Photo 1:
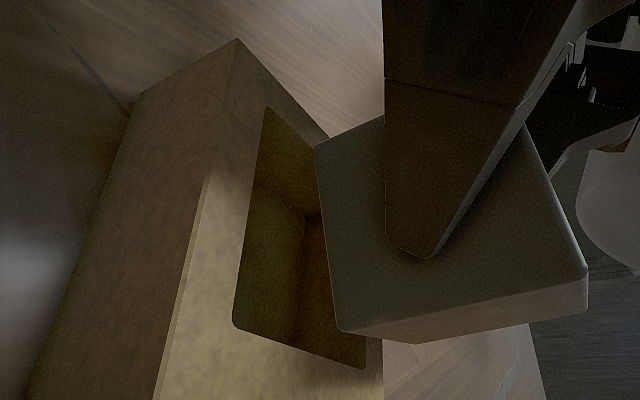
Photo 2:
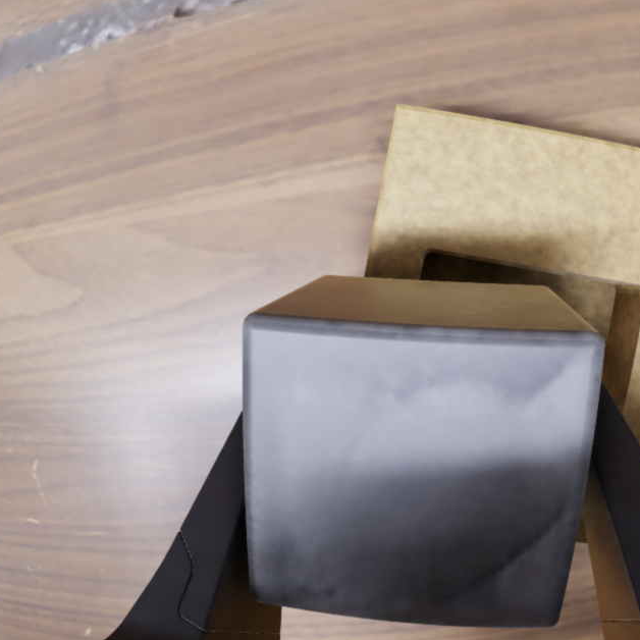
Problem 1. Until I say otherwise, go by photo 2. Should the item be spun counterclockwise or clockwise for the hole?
Clockwise
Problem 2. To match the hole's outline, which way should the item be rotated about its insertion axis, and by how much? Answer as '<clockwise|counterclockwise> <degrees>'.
clockwise 7.6
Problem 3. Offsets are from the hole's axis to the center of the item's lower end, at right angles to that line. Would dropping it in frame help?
No
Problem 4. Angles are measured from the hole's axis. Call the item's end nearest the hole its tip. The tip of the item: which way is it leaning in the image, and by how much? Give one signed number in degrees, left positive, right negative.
-1.7°
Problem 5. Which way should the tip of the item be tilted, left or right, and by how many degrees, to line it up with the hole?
Left, 1.7 degrees
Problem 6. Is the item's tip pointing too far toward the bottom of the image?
No
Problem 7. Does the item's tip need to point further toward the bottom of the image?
Yes
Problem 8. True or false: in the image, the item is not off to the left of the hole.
False
